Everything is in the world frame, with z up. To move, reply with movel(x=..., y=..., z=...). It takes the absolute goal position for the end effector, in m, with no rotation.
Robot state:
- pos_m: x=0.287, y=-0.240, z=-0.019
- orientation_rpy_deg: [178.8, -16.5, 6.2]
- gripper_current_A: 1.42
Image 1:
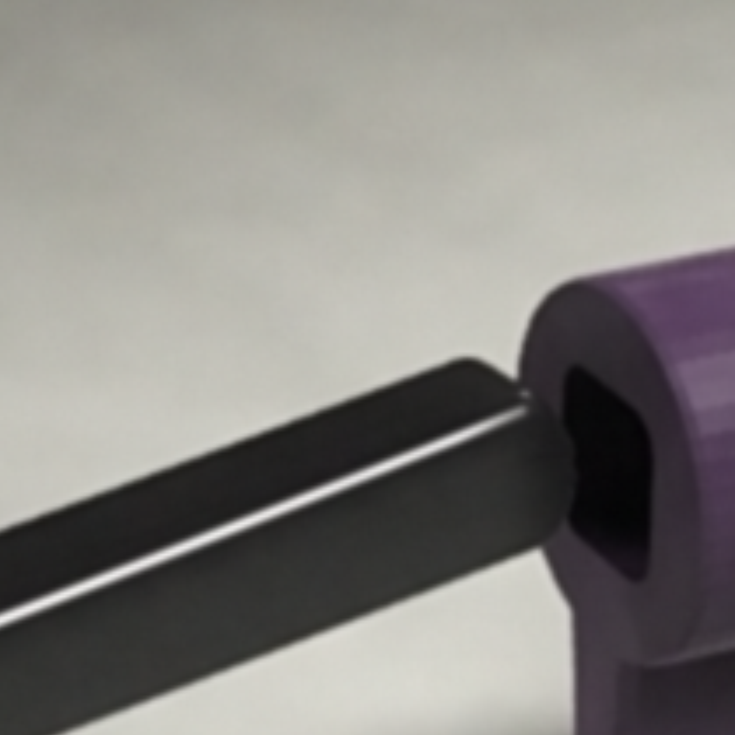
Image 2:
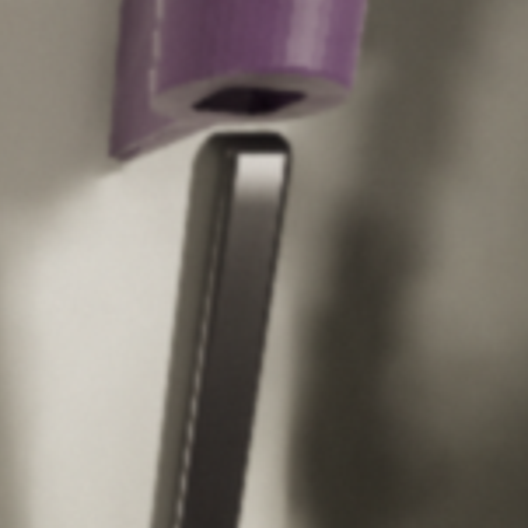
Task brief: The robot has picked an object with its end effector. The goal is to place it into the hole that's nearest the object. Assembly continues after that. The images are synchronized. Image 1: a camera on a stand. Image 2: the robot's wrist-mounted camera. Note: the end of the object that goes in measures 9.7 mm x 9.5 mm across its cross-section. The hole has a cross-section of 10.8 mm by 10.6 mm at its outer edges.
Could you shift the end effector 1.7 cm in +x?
movel(x=0.304, y=-0.240, z=-0.019)
